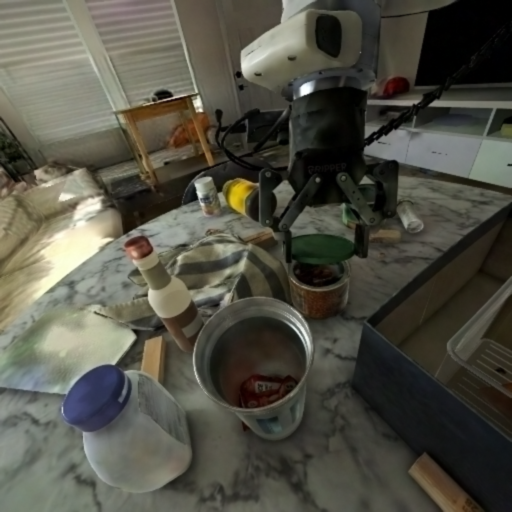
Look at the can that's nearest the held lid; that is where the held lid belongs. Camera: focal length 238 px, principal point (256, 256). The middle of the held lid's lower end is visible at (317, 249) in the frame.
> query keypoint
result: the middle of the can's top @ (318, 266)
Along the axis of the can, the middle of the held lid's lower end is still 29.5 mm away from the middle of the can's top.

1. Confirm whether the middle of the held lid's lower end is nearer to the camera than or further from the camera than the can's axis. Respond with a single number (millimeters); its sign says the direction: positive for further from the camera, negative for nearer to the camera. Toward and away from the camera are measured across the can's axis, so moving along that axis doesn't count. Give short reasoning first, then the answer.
Leading end at (317, 249), can at (318, 266)
Gap along the axis ≈ 29.5 mm
Pushed straight on, it lands at (317, 266)
Its miss has a component of 0.4 px further from the camera
Scale that way ≈ 0.48 px/mm
Offset = 0.4 / 0.48 = 0.8 mm
=> 0.8
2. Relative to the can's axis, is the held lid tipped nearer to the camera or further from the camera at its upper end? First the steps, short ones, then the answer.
Leading end at (317, 249)
10 mm back along its center line: (317, 242)
If it were straight, that would be at (317, 243)
The difference has a component of 1.3 px further from the camera
At about 0.46 px/mm, that's 1.3 / 0.46 = 2.8 mm
Its upper end leans asin(2.8 / 10) = 16° that way, so its leading end points nearer to the camera
=> Further
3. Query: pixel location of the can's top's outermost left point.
(286, 266)
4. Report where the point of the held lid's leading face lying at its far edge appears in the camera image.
(316, 238)
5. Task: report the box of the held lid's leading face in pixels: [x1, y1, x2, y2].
[282, 238, 354, 264]
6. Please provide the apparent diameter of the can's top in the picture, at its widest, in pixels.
64
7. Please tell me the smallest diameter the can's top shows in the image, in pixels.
42
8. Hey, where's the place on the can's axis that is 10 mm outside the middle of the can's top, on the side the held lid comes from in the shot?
(318, 261)
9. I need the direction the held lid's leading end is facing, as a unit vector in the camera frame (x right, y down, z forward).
[0.07, 0.92, 0.38]
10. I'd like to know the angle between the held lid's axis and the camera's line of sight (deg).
69
